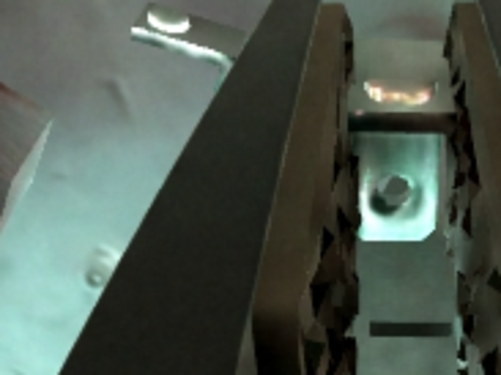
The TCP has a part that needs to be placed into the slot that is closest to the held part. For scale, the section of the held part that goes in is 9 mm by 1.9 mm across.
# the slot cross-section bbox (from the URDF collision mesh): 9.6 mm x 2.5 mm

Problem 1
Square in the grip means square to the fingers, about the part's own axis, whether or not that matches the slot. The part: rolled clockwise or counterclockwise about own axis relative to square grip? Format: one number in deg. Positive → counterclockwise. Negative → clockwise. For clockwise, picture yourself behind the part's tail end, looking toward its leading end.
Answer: +1
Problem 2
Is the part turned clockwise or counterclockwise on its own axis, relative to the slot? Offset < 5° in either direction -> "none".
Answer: none
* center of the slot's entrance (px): [411, 329]
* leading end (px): [391, 235]
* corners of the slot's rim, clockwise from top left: [369, 321], [451, 322], [453, 337], [369, 336]
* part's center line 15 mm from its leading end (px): [395, 110]
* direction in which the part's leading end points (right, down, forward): [-0.04, 0.88, 0.47]
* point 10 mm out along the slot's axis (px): [415, 263]
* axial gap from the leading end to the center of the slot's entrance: 14.0 mm
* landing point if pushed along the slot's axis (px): [388, 330]
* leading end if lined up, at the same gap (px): [416, 233]
